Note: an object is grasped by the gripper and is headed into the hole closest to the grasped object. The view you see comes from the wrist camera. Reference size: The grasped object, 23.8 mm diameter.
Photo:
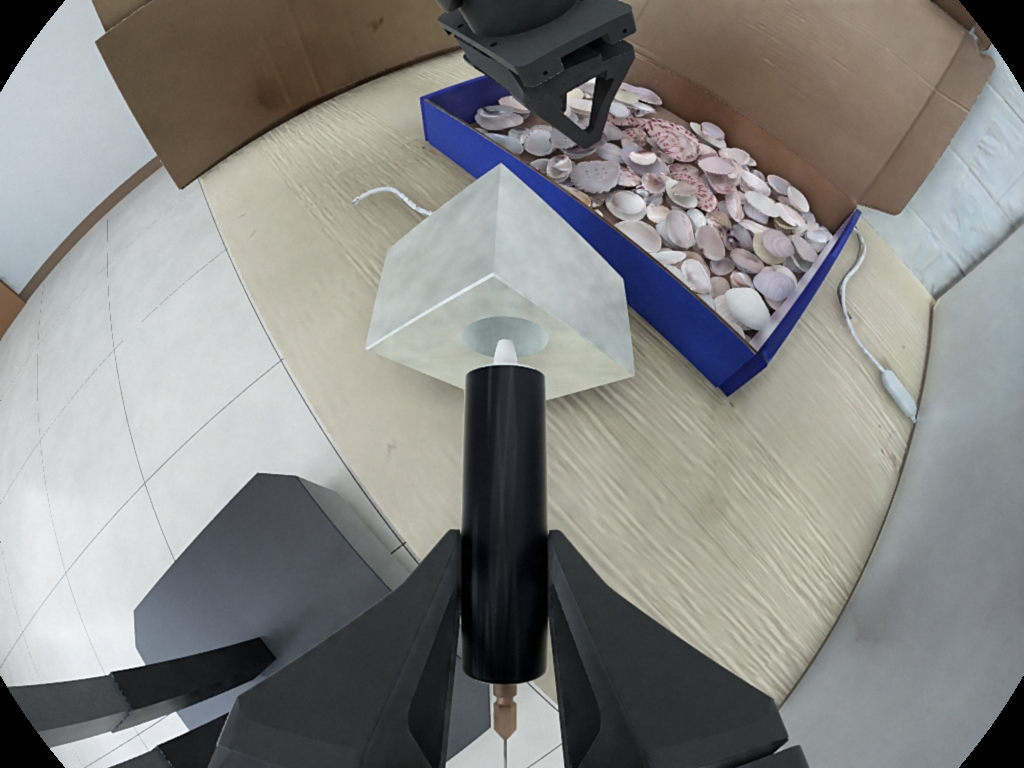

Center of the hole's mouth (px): (505, 339)
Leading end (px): (505, 342)
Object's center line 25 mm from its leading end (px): (504, 422)
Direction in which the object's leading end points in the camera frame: [0.00, -0.95, 0.32]
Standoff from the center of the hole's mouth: 1.2 mm
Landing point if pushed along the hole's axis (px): (505, 339)
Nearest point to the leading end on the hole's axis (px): (505, 342)

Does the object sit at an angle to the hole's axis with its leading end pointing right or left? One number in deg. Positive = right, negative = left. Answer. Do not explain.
-2

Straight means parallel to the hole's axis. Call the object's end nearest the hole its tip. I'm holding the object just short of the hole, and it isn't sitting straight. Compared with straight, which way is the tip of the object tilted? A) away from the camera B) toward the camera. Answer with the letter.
B

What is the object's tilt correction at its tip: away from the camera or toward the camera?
The tip needs 4° away from the camera.
